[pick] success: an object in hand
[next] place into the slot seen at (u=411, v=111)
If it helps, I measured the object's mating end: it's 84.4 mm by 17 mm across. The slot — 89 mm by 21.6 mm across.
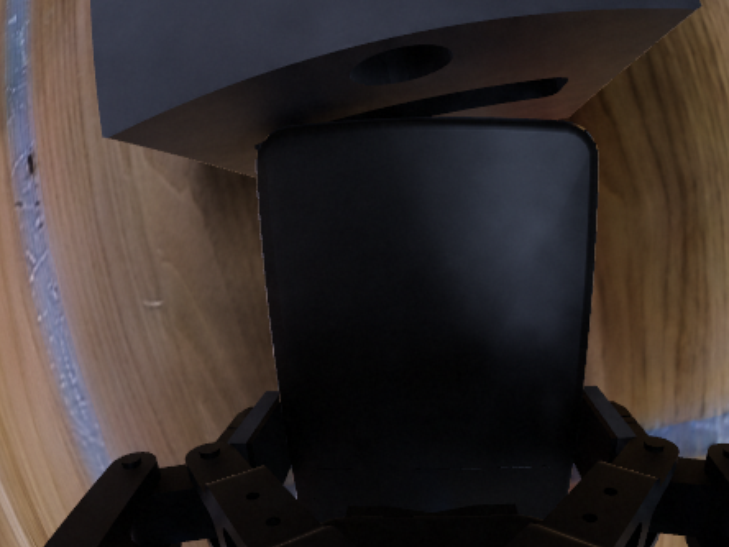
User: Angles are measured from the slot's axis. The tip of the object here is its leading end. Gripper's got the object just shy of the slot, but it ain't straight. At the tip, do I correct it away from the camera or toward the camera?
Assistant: Away
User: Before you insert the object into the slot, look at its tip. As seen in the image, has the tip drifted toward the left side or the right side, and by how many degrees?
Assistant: The right side, 11 degrees
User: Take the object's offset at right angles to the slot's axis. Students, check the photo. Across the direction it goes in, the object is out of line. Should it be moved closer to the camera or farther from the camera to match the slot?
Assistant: Farther
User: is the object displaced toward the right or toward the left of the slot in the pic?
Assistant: toward the right
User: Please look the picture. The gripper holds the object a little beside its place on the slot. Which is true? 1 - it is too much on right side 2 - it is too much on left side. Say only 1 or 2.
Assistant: 1
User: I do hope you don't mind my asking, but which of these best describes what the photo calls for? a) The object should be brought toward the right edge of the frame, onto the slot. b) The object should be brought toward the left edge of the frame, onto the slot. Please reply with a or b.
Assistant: b
